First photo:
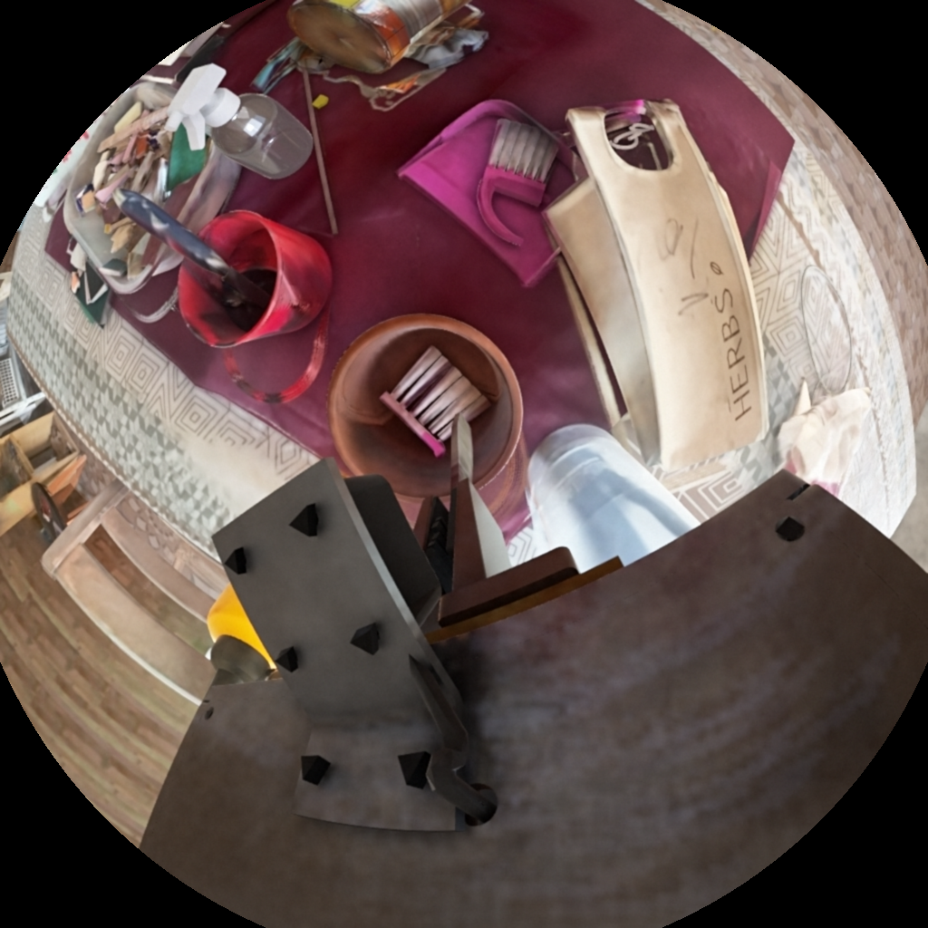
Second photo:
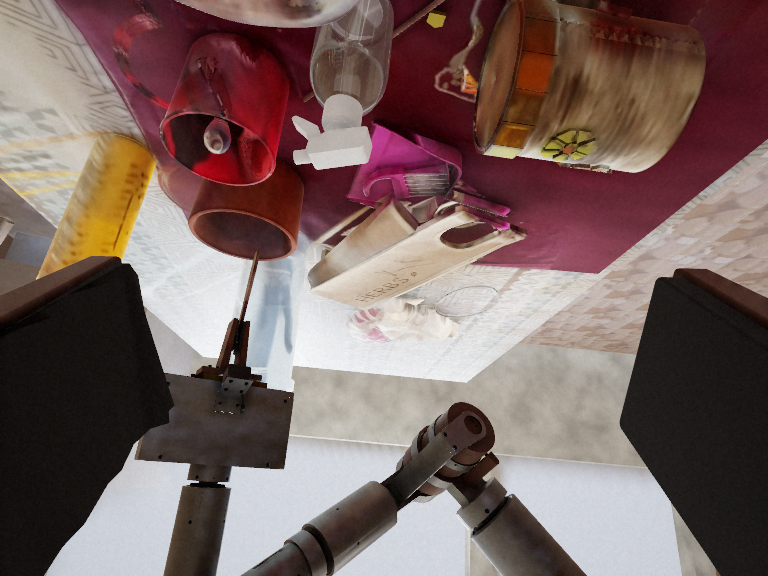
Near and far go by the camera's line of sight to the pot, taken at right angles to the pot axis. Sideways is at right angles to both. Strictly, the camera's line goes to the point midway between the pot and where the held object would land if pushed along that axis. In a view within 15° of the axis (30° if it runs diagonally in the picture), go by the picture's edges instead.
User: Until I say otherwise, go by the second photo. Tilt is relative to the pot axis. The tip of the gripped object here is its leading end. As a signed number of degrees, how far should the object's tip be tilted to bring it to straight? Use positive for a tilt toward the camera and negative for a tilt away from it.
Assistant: -3°

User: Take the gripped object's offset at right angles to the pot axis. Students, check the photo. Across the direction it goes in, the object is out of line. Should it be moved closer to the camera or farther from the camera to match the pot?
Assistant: Closer

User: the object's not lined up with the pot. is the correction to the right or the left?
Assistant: to the left

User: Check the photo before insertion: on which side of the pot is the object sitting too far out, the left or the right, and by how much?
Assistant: The right, 20 mm
